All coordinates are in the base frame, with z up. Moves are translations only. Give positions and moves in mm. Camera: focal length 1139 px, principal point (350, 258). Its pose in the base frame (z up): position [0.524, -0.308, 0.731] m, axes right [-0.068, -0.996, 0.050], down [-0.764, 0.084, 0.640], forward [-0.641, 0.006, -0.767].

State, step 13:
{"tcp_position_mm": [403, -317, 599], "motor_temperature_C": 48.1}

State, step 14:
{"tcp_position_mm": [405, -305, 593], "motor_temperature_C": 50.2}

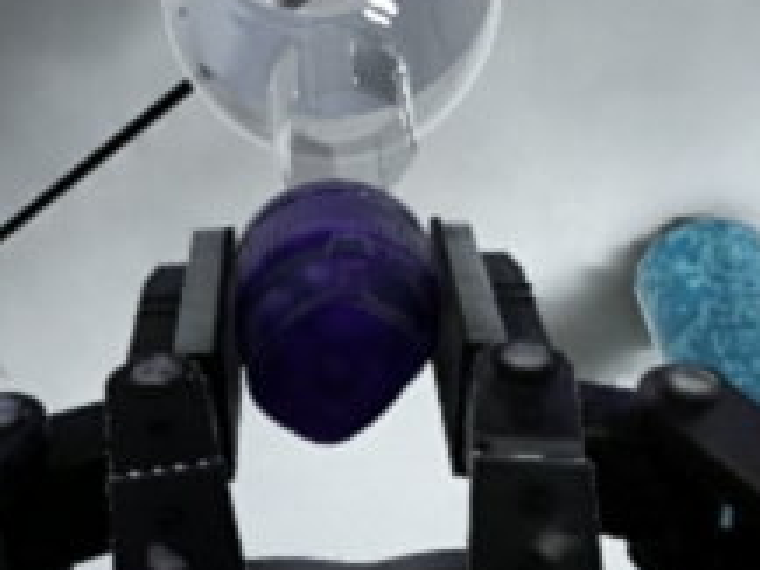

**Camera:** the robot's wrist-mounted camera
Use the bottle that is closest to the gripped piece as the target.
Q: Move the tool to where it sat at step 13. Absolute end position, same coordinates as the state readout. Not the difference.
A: [403, -317, 599]
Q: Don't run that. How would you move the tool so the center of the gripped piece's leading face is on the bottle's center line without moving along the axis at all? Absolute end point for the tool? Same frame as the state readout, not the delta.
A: [408, -308, 593]
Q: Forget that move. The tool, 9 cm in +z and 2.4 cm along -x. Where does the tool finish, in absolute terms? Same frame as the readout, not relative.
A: [381, -305, 683]
